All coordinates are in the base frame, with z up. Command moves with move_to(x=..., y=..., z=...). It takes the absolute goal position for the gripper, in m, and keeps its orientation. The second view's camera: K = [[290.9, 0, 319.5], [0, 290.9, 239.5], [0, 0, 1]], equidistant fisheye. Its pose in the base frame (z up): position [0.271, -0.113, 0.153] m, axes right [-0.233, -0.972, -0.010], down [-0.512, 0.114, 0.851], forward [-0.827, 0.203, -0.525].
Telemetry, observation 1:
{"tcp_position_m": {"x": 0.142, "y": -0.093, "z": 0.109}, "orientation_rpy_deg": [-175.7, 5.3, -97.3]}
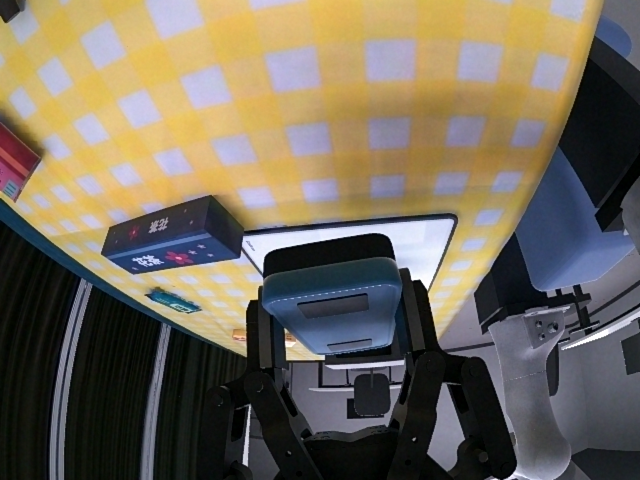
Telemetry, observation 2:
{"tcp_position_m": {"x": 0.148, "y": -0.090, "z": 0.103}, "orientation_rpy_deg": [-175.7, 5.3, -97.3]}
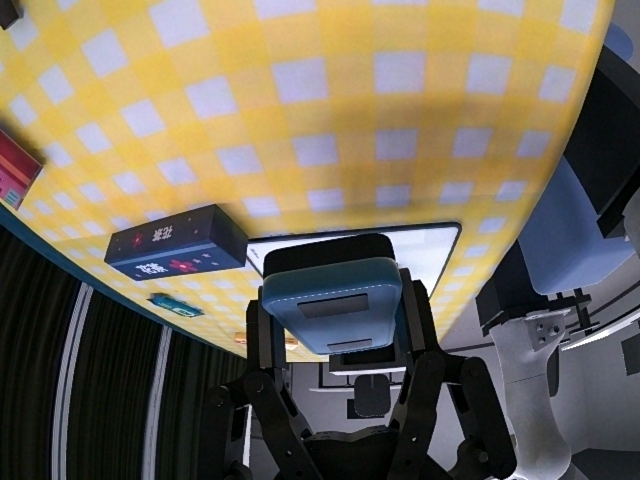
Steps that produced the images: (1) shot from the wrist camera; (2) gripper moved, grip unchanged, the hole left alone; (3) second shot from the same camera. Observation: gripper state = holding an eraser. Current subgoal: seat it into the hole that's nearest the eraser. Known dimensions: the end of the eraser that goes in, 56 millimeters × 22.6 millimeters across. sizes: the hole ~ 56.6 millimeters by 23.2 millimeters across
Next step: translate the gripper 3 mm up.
move_to(x=0.148, y=-0.090, z=0.106)
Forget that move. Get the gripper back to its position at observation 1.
move_to(x=0.142, y=-0.093, z=0.109)
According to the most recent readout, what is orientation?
[-175.7, 5.3, -97.3]
